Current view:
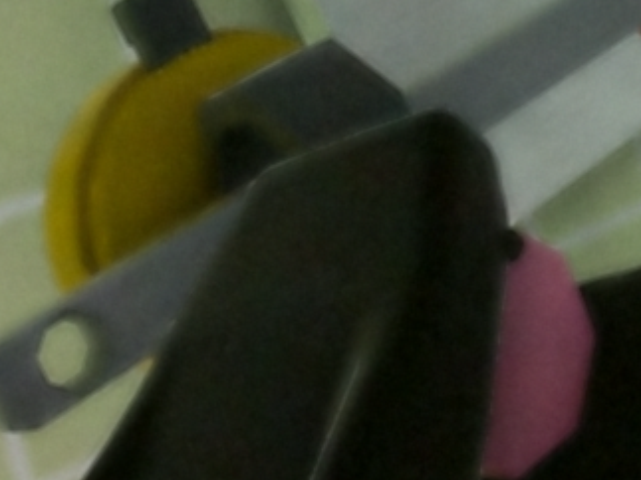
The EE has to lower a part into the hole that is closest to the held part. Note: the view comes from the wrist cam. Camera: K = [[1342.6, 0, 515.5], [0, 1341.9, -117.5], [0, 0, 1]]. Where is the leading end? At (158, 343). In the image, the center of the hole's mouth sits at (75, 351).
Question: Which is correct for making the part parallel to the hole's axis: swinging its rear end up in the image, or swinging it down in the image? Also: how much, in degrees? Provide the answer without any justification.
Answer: 1° up
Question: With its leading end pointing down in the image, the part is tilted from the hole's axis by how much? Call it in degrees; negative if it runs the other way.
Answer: -1
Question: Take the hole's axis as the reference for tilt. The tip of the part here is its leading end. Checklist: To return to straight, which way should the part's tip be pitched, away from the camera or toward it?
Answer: The tip should be pitched 7° away from the camera.
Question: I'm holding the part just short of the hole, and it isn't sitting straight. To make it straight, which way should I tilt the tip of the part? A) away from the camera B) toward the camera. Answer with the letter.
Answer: A
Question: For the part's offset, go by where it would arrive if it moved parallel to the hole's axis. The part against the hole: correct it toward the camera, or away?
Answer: toward the camera
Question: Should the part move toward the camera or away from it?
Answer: toward
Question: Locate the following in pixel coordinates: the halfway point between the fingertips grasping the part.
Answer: (495, 228)
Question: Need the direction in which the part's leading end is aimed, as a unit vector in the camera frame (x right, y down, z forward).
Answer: [-0.67, 0.24, 0.70]
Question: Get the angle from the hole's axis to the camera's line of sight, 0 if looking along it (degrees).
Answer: 18
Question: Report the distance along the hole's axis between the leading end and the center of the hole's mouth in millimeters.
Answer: 12.6 mm
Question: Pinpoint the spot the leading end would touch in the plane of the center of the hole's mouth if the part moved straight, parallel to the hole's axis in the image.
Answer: (111, 346)
